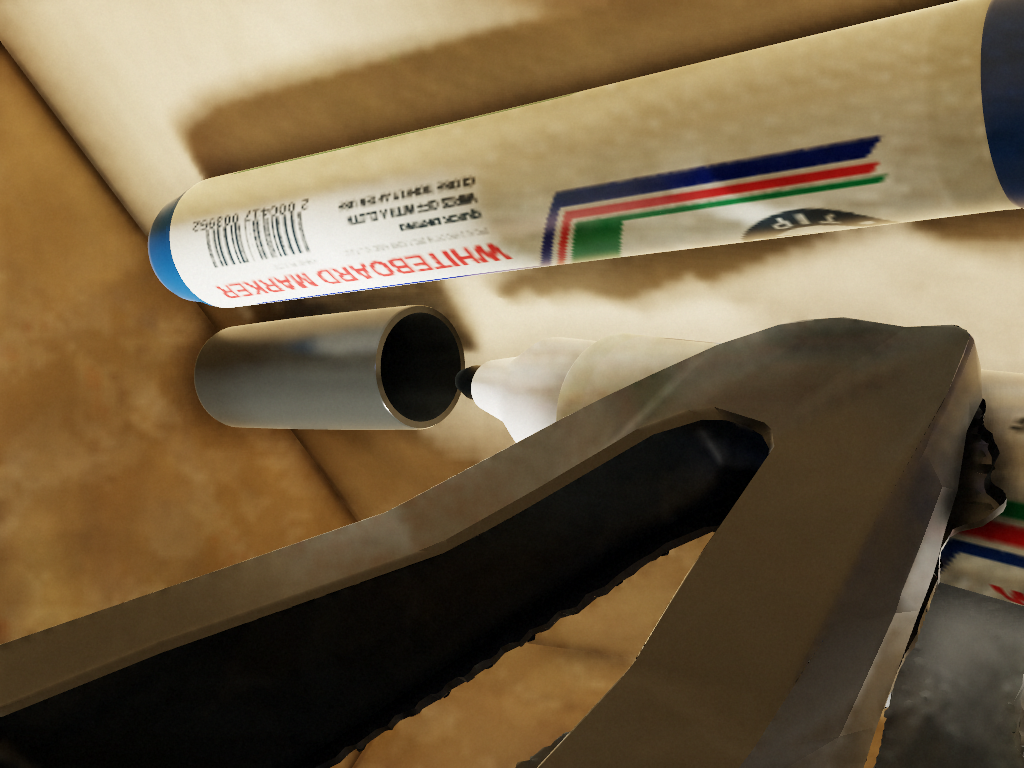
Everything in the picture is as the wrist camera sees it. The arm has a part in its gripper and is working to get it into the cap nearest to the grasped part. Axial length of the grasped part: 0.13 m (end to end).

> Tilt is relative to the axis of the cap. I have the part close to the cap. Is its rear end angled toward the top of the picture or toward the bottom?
Bottom
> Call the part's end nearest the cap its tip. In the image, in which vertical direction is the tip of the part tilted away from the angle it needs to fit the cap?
Up
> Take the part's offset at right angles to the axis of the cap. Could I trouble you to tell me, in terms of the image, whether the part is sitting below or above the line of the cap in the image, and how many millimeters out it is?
Below, 2 mm
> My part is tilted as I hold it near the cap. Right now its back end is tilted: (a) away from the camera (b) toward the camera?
b
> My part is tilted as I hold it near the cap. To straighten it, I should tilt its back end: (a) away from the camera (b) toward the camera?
a
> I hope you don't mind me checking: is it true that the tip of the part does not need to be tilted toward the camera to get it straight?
No
